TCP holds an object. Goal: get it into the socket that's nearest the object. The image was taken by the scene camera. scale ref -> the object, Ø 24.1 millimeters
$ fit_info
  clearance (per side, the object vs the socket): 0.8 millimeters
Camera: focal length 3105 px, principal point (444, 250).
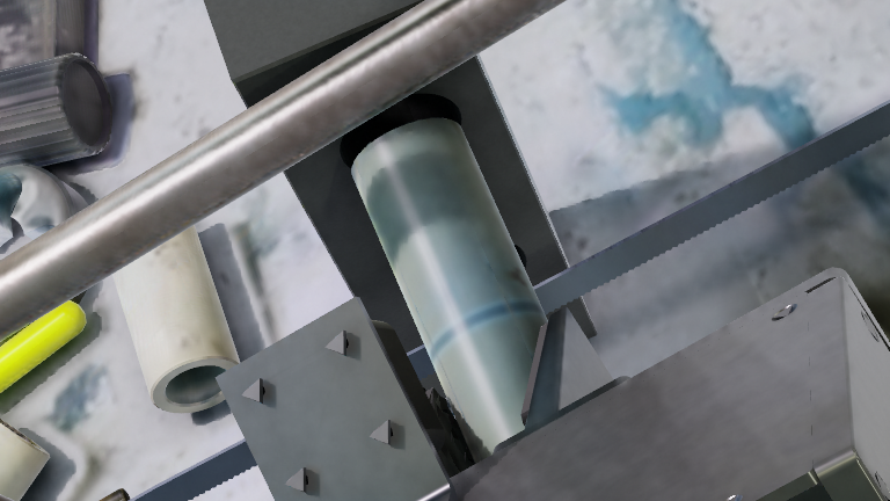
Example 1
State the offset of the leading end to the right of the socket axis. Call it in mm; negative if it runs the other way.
-0.1

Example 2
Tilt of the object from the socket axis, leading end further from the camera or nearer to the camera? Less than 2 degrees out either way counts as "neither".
Nearer

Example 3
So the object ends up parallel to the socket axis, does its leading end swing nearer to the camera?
No

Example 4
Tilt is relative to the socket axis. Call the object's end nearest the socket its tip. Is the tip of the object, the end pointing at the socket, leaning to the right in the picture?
No

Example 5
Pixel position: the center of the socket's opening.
(401, 135)

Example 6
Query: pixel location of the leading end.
(406, 150)

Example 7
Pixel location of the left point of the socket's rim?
(341, 158)

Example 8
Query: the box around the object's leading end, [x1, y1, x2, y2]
[350, 116, 461, 183]

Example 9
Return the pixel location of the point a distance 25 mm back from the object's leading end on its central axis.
(451, 253)

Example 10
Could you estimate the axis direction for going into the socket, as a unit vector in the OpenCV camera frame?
[-0.30, -0.78, 0.54]

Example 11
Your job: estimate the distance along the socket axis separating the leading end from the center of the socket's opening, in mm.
3.9

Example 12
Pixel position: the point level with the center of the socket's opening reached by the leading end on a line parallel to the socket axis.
(400, 135)
